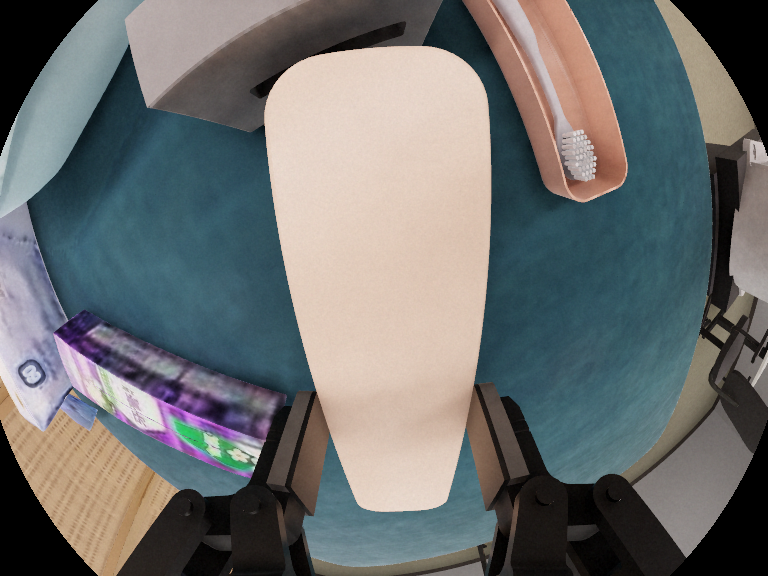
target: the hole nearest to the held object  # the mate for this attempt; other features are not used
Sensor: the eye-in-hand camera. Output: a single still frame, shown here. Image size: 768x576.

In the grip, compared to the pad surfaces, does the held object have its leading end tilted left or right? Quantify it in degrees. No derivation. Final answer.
0°
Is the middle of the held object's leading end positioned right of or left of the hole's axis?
right
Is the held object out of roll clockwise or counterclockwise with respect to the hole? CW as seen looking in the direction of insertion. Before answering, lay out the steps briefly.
Across its leading end, its midline runs from (296, 63) to (446, 50)
Matched to the hole, that would run from (294, 62) to (445, 52)
So it's rolled about 4° counterclockwise
Final answer: counterclockwise
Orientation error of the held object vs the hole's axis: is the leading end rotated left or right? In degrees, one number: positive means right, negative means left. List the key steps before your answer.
Leading end at (370, 52)
50 mm back along its center line: (386, 256)
If it were straight, that would be at (455, 240)
The difference has a component of 70.6 px left
At about 4.1 px/mm, that's 70.6 / 4.1 = 17.2 mm
Its tail end leans asin(17.2 / 50) = 20° that way, so its leading end points right
Final answer: 20
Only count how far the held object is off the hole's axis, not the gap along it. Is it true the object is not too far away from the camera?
Yes
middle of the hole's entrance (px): (328, 55)
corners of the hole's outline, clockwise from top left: (247, 91), (407, 20), (403, 35), (260, 99)
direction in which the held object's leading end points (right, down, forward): [-0.07, -0.91, -0.41]
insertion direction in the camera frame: [-0.41, -0.83, -0.38]
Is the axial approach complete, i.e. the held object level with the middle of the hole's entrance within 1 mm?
no
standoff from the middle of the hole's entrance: 16.2 mm
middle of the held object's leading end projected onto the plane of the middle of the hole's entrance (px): (342, 5)
